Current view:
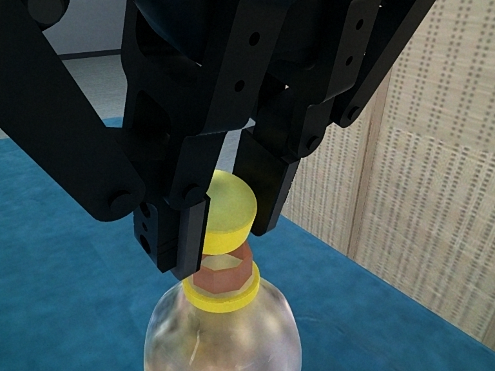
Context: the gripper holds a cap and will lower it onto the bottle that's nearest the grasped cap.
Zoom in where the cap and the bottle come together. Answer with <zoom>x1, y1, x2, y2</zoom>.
<zoom>170, 150, 330, 310</zoom>
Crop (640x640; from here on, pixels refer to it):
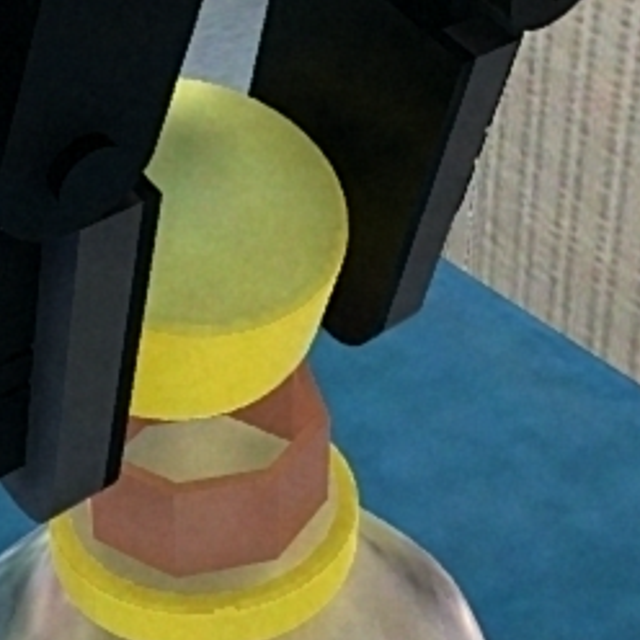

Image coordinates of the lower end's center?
[161, 288]

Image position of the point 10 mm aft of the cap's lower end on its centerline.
[177, 219]

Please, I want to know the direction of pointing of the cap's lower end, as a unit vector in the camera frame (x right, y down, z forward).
[-0.22, 0.68, 0.70]

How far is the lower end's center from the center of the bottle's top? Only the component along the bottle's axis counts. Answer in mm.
11 mm

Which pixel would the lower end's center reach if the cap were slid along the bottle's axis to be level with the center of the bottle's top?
[165, 382]

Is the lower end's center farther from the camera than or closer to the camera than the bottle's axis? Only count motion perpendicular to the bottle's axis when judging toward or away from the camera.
Farther

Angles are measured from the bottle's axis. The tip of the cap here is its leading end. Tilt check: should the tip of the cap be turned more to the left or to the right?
right

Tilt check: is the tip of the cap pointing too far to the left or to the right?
left

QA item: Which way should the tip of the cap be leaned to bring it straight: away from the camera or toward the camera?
The tip should be leaned 18° toward the camera.

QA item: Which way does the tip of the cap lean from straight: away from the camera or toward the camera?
The tip leans 18° away from the camera.

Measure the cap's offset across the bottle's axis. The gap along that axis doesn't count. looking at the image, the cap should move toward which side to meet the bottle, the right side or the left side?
the right side

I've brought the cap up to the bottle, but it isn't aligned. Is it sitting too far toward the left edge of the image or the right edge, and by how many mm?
The left edge, 3 mm
